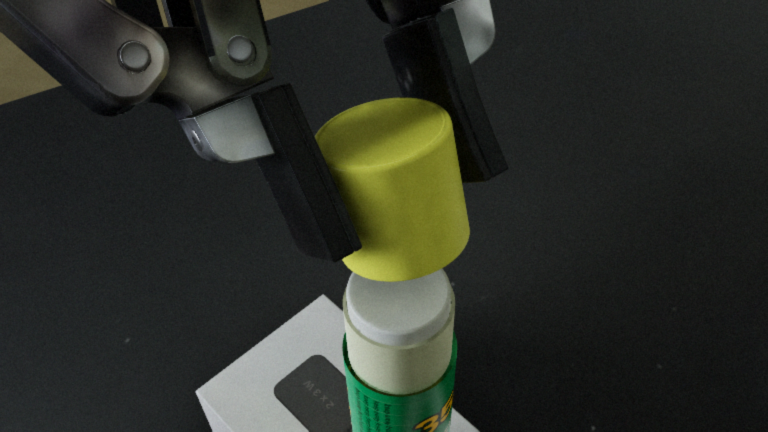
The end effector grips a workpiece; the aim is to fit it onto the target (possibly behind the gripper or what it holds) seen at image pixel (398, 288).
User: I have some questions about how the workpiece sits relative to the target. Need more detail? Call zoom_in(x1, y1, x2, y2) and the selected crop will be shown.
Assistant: zoom_in(260, 60, 620, 420)
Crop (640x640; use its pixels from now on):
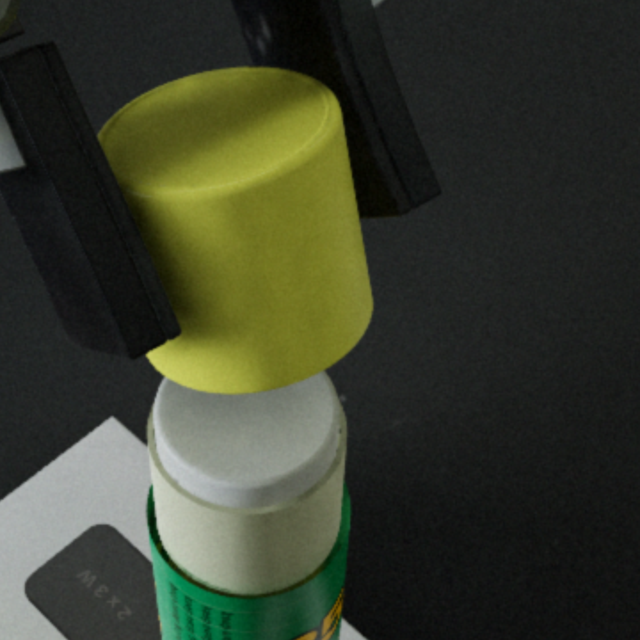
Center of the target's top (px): [246, 406]
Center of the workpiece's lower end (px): [256, 317]
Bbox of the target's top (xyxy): [152, 333, 340, 486]
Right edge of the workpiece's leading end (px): [372, 300]
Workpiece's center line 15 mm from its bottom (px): [235, 222]
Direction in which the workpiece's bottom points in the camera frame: [0.19, 0.80, 0.57]
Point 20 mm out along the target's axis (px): [244, 307]
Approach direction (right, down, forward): [0.03, 0.67, 0.74]
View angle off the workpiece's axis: 53 deg
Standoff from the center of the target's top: 10.1 mm
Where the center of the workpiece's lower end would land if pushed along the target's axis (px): [257, 365]
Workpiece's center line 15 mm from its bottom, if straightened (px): [256, 237]
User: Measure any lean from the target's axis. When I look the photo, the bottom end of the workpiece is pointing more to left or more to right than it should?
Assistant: right
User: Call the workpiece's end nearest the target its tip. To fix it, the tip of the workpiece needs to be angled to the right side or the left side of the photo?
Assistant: It needs to be angled to the left side.
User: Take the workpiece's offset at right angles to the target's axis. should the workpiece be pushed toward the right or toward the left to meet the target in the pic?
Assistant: toward the left
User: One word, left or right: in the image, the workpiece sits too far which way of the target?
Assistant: right
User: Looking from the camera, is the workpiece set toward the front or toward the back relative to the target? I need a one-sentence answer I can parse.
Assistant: It is set toward the back.
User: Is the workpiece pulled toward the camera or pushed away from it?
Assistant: pushed
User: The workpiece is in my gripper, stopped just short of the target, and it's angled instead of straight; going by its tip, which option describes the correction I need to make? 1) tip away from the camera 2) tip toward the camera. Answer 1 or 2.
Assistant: 1
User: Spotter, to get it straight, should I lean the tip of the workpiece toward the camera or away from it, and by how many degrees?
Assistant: Away from the camera, 13°
